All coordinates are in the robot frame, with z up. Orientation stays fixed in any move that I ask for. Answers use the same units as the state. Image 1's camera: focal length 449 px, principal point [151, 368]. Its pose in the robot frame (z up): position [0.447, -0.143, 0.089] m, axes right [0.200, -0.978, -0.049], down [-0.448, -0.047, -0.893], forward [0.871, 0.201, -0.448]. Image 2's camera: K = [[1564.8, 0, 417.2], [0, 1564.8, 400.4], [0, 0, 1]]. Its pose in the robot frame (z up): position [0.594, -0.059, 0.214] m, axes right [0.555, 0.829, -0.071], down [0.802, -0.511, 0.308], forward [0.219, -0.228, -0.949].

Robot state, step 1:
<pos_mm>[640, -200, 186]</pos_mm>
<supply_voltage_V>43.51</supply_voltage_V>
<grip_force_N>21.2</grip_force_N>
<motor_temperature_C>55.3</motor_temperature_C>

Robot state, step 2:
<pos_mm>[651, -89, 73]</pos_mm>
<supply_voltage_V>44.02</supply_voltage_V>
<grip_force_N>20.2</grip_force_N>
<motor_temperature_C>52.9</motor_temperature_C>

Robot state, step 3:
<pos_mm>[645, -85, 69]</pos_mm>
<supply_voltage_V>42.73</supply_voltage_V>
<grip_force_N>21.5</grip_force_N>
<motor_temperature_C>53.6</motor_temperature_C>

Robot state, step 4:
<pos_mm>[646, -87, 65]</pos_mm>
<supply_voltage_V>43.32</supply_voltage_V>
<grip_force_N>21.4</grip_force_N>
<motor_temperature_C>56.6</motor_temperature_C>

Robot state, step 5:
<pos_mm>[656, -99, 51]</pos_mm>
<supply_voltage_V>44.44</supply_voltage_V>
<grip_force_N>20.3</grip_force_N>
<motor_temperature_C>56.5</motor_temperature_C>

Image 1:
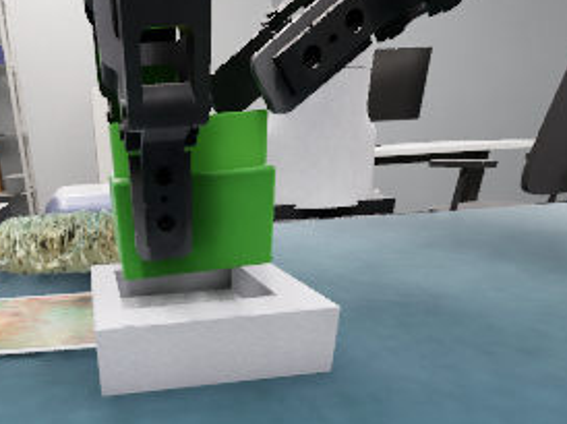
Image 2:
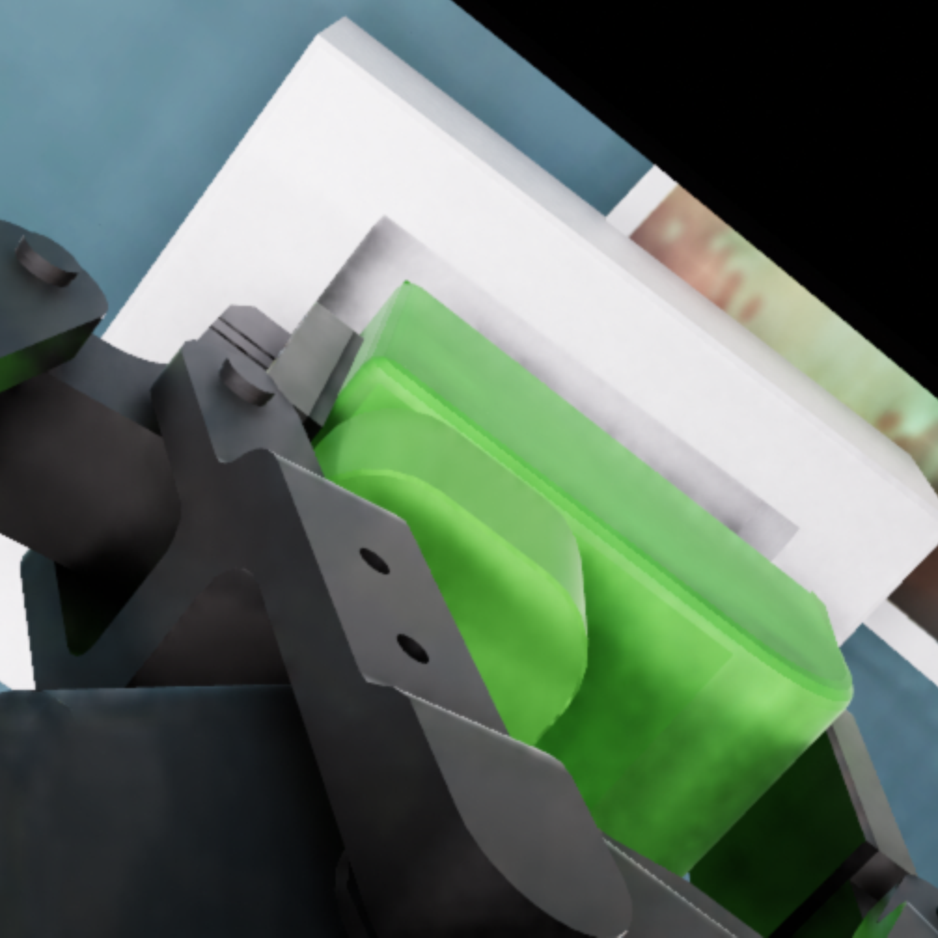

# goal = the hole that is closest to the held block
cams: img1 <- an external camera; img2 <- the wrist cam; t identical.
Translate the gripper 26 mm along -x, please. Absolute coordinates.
[630, -99, 51]

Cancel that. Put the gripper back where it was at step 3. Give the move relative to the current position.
[-11, 14, 18]
